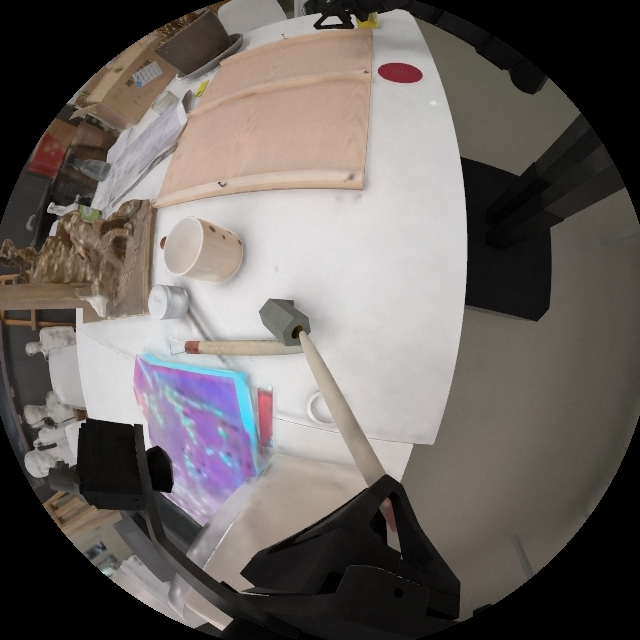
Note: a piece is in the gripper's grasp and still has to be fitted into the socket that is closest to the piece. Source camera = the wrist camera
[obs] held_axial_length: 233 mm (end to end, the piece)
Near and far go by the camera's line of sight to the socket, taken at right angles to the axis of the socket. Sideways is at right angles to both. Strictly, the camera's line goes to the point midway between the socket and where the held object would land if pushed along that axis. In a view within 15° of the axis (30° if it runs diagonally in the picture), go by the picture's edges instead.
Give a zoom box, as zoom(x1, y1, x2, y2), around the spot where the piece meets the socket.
zoom(250, 280, 350, 380)
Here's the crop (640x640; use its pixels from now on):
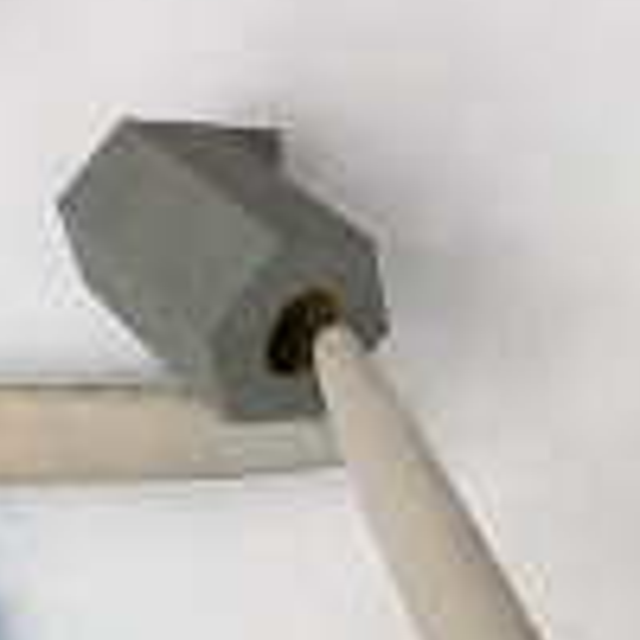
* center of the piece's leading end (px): [330, 339]
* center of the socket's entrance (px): [301, 334]
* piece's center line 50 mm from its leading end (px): [432, 546]
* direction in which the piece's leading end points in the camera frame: [-0.34, -0.52, 0.78]
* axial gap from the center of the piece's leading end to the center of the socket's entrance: 6.6 mm
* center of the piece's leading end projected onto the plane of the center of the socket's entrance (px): [307, 320]
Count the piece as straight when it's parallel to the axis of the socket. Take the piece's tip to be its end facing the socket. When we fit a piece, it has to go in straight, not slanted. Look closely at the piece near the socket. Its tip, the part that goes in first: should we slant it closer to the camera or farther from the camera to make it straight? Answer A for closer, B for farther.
A
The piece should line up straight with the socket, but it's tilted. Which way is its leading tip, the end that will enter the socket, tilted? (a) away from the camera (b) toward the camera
a
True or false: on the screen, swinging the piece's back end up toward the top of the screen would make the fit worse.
False
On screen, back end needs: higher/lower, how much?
Higher, 15°
